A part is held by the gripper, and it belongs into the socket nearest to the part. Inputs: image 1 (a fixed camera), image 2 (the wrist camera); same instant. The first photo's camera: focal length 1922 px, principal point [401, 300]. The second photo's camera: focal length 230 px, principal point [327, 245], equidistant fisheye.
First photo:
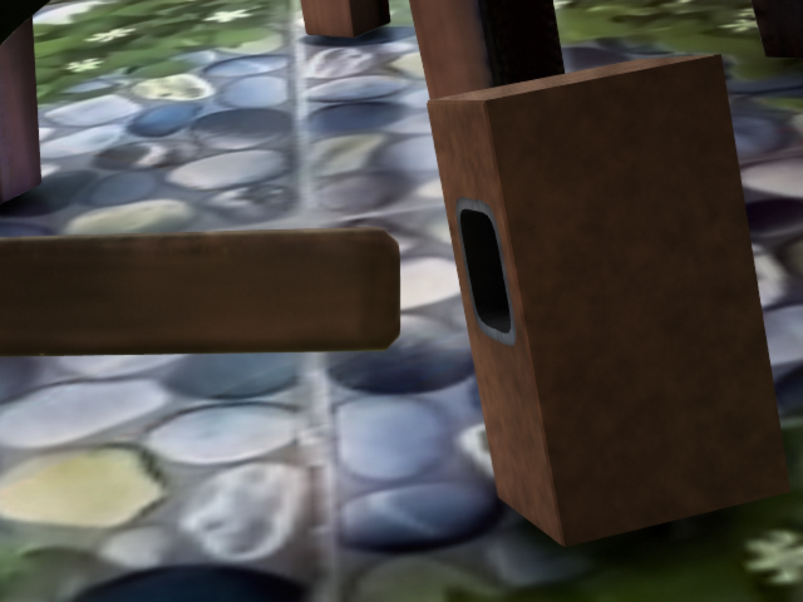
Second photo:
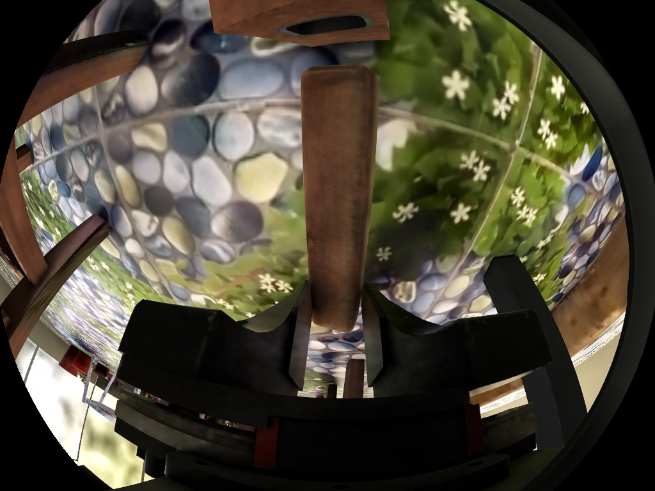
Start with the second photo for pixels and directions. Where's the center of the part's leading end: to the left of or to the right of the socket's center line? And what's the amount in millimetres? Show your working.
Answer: Leading end at [341, 69], socket at [328, 25]
Gap along the axis ≈ 21.4 mm
Pushed straight in, it lands at [335, 24]
Its miss has a component of 7.8 px right
Scale that way ≈ 2.47 px/mm
Offset = 7.8 / 2.47 = 3.2 mm
Answer: Right, 3.2 mm
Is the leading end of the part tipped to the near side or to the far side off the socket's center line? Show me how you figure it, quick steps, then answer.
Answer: Leading end at [341, 69]
50 mm back along its center line: [339, 179]
If it were straight, that would be at [351, 173]
The difference has a component of 7.1 px to the near side
At about 0.86 px/mm, that's 7.1 / 0.86 = 8.3 mm
Its rear end leans asin(8.3 / 50) = 10° that way, so its leading end points to the far side
Answer: Far side
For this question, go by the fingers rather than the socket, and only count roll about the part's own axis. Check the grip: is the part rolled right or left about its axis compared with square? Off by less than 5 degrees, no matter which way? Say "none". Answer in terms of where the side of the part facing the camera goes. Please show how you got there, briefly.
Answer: Across its leading end, its midline runs from [311, 71] to [374, 70]
Square in the fingers, that would run from [309, 70] to [373, 71]
So it's rolled about 17° left
Answer: Left
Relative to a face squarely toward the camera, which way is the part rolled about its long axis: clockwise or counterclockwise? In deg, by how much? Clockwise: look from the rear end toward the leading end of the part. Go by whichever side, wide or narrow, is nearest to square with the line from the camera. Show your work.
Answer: Across its leading end, its midline runs from [311, 71] to [374, 70]
Square to the camera, that would run from [309, 70] to [374, 71]
So it's rolled about 15° counterclockwise
Answer: Counterclockwise, 15 degrees
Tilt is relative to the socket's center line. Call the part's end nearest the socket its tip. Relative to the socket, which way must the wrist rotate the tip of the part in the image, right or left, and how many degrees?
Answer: Left, 7 degrees
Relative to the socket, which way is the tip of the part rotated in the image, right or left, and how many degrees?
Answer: Right, 7 degrees
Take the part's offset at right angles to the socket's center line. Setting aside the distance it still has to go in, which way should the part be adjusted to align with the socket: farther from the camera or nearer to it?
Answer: Farther
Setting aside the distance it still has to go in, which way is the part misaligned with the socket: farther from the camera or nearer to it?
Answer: Nearer
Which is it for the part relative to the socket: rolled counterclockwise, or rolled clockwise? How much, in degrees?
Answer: Counterclockwise, 3 degrees
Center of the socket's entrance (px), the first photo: [484, 270]
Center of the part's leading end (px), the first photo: [392, 287]
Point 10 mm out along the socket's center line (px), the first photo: [440, 279]
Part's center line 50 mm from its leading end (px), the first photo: [157, 290]
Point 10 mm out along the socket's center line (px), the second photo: [331, 46]
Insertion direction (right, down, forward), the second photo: [-0.12, -0.74, -0.66]
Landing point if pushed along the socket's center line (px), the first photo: [488, 267]
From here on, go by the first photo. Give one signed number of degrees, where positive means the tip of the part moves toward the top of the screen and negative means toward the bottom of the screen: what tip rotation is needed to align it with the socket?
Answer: 11
